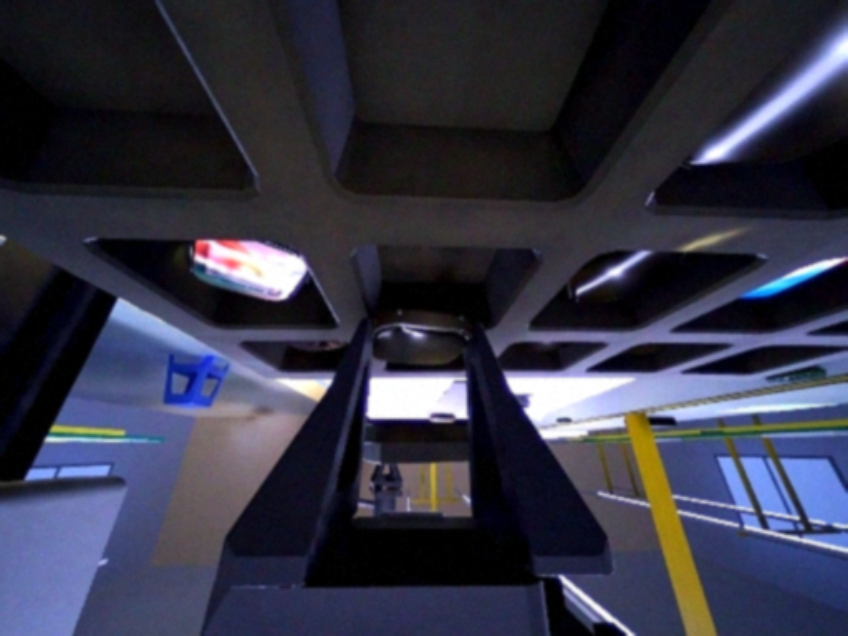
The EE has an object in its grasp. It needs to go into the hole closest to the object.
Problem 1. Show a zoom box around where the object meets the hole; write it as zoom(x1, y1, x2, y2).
zoom(240, 130, 580, 470)
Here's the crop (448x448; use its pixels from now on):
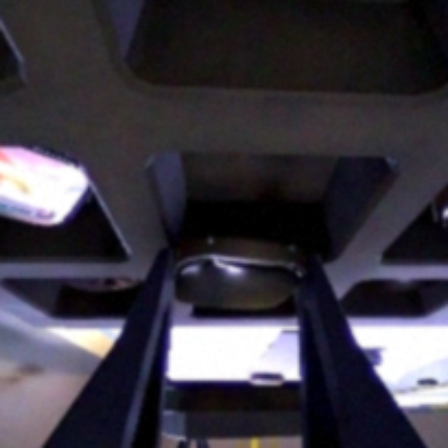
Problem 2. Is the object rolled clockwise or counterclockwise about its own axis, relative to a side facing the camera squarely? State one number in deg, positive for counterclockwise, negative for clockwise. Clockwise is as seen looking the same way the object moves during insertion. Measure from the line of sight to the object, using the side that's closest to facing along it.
-10.5
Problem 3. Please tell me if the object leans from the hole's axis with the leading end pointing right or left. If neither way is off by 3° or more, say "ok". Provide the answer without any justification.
ok
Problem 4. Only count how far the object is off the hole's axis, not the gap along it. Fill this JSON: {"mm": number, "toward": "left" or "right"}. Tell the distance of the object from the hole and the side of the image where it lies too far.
{"mm": 10, "toward": "left"}
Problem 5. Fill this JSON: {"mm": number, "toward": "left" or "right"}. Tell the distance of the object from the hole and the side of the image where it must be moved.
{"mm": 10, "toward": "right"}
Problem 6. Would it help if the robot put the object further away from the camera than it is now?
No
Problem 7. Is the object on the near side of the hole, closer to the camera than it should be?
No
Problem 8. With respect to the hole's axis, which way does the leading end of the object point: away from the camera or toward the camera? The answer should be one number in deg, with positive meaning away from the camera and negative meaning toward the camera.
-0.9
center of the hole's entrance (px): (263, 223)
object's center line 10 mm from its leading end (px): (234, 285)
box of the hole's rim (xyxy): [141, 151, 410, 264]
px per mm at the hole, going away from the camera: 1.6
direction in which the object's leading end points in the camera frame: [0.02, -0.91, 0.41]
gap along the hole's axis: 3 mm
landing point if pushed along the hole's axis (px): (235, 251)
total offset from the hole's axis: 22 mm
